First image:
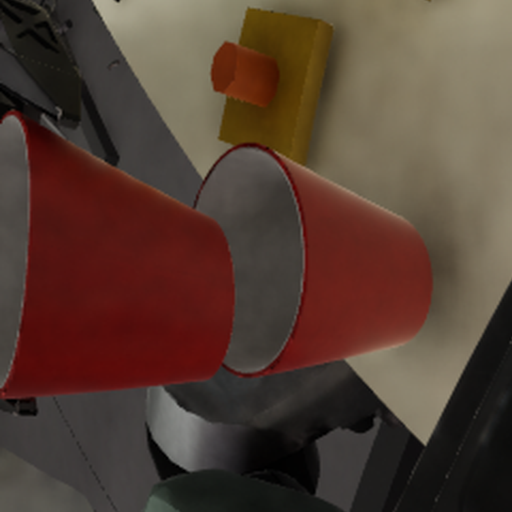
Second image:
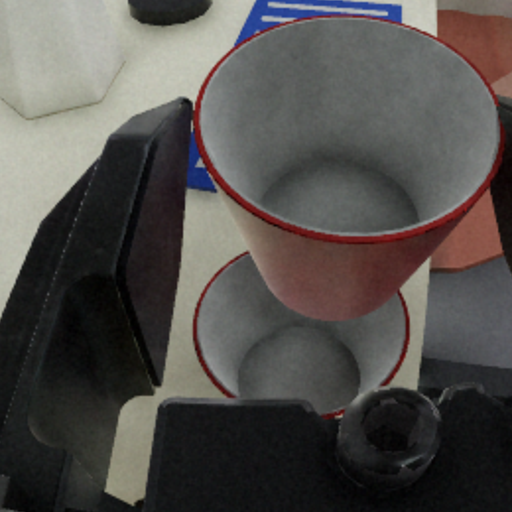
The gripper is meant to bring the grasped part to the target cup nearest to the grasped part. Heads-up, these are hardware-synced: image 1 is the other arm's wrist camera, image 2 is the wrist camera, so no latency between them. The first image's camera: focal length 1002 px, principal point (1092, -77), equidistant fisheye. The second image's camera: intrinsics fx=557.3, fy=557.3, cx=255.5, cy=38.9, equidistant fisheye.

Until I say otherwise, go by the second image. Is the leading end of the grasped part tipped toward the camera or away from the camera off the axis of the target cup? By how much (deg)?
6° away
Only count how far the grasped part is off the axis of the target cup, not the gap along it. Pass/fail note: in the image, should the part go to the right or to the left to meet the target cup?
To the left
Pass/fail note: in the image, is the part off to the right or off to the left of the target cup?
Off to the right
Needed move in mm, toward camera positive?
10.2 mm
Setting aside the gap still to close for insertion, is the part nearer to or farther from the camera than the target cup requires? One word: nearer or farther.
farther
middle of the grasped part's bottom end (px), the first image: (200, 297)
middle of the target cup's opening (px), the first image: (241, 258)
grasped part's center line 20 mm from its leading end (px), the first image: (121, 282)
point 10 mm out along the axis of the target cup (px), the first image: (207, 253)
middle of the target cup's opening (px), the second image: (301, 321)
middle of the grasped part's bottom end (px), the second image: (333, 254)
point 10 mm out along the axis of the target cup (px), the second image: (302, 301)
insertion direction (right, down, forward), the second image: [0.04, 0.85, 0.53]
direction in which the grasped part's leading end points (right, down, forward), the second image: [0.04, 0.79, 0.62]
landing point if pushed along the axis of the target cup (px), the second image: (329, 289)
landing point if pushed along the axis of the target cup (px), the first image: (255, 304)
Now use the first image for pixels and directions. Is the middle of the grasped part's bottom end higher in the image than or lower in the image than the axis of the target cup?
lower
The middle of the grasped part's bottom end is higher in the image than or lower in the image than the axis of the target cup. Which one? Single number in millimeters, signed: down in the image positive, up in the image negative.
+9.8
